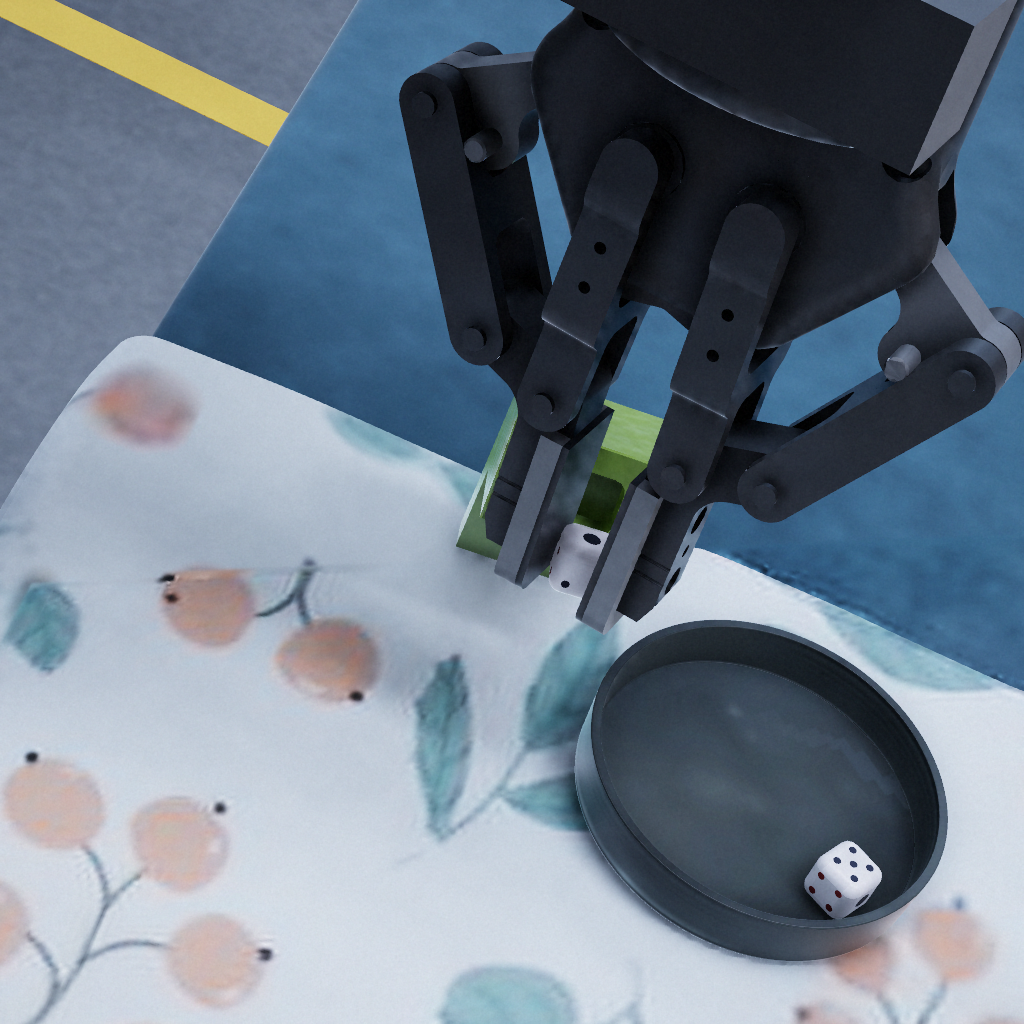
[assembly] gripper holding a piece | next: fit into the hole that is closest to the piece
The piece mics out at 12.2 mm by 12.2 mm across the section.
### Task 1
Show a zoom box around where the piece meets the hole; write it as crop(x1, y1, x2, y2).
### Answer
crop(520, 450, 690, 620)
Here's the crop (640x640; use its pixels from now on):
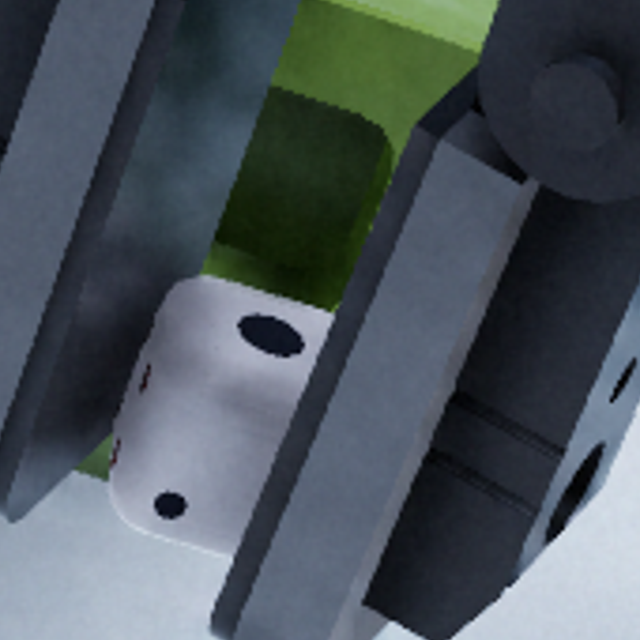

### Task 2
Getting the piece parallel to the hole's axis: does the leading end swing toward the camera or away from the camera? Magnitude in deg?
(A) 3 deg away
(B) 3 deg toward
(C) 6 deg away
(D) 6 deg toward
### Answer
C

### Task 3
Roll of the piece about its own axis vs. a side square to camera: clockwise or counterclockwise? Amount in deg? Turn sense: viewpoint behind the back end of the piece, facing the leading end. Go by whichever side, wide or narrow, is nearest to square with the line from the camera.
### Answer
Clockwise, 15 deg

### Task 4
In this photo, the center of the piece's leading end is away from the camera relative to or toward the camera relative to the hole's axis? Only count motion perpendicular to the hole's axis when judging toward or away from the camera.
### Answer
Away
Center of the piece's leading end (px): x=240, y=363
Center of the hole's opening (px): x=253, y=195
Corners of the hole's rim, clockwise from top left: x=178, y=53, x=409, y=130, x=327, y=336, x=99, y=259

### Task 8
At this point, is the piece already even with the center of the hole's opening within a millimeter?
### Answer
No
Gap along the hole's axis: 16.8 mm
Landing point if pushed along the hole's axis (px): x=251, y=234
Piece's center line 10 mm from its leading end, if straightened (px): x=232, y=443
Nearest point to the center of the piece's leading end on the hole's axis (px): x=241, y=323
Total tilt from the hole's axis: 6 deg
